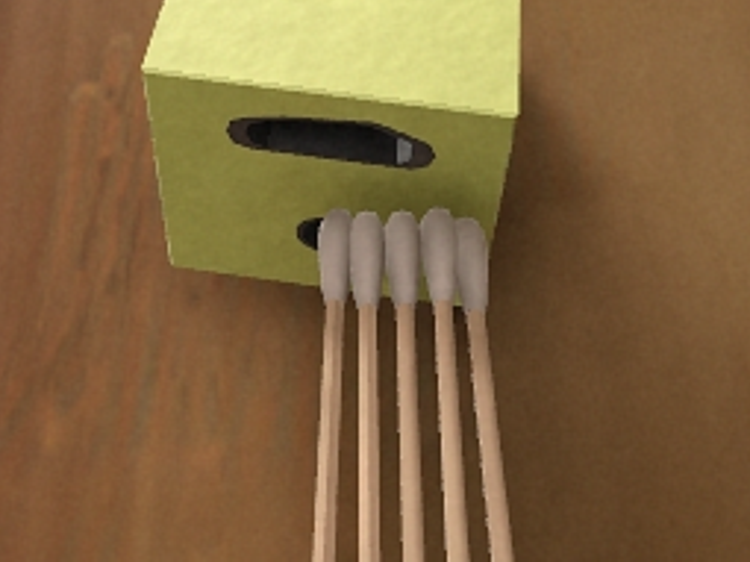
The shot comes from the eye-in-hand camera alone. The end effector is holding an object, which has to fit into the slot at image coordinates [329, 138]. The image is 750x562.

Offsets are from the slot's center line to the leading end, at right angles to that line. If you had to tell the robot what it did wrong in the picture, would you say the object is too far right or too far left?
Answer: I'd say it's too far right.
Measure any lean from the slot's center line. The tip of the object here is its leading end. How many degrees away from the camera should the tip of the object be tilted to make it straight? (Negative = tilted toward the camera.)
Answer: -10°
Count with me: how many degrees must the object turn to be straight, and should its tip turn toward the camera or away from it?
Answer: 10 degrees, toward the camera.
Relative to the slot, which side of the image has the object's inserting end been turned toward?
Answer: Left
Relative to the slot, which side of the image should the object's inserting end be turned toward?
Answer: Right
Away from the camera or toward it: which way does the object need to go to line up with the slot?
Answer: toward
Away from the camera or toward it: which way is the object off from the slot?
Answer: away
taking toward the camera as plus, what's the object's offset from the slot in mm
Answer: -8.7 mm
